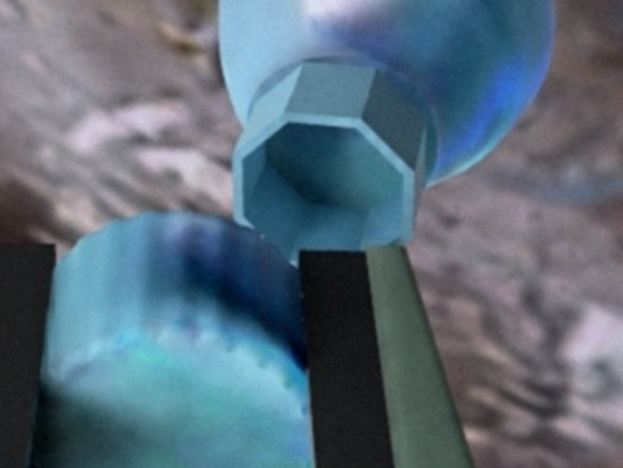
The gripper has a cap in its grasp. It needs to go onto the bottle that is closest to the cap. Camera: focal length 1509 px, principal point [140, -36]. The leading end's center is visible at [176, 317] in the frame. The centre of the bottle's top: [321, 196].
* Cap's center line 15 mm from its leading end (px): [173, 413]
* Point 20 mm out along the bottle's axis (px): [295, 276]
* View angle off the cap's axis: 41.7°
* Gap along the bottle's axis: 37.4 mm
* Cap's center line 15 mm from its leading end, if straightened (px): [141, 398]
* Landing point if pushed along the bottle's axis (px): [244, 161]
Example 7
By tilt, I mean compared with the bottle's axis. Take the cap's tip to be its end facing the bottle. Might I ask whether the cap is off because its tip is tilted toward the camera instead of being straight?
Yes
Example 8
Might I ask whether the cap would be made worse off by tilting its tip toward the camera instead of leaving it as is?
Yes
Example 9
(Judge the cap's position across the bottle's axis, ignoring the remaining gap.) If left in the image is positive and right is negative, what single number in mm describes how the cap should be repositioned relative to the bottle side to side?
-11.5 mm
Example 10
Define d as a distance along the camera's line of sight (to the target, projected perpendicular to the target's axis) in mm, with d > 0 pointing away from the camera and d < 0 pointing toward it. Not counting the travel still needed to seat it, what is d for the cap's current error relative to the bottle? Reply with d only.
-0.7
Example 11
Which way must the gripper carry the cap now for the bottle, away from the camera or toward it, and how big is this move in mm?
Away from the camera, 0.7 mm.
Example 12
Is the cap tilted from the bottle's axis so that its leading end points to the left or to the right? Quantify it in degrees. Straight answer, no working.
Left, 14.5°
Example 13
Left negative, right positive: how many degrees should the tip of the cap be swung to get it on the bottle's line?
14.5°
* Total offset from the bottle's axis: 11.5 mm
